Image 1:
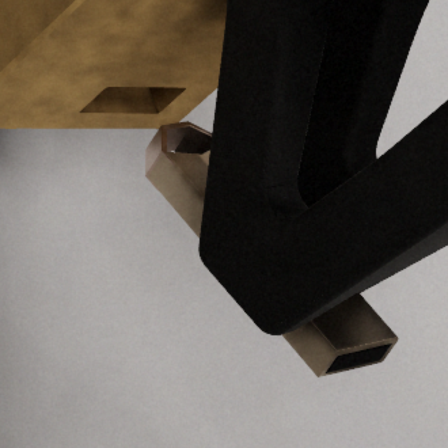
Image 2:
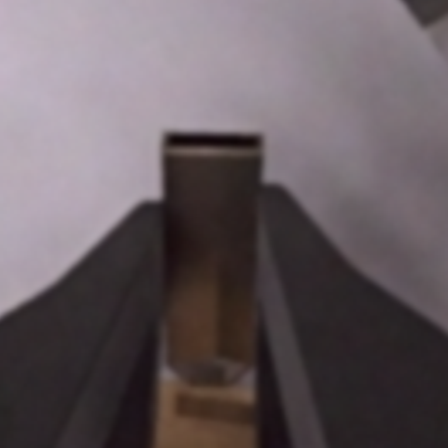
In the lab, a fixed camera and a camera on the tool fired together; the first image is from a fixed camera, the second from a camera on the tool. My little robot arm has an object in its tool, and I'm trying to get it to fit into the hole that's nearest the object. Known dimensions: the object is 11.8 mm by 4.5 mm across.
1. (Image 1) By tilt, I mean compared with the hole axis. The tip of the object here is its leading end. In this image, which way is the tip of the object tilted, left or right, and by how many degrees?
Left, 16 degrees
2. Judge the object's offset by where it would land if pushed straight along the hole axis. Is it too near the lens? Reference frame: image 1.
No
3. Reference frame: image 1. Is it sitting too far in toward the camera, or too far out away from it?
Too far out away from it
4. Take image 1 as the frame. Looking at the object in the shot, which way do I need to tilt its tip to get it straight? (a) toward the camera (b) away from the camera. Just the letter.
a
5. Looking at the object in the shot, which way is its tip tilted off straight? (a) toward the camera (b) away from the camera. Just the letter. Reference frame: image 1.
b
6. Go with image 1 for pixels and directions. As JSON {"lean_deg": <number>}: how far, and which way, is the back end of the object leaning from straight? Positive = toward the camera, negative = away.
{"lean_deg": 4}
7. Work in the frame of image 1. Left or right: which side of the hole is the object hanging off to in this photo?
right
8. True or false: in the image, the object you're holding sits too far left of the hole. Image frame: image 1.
False
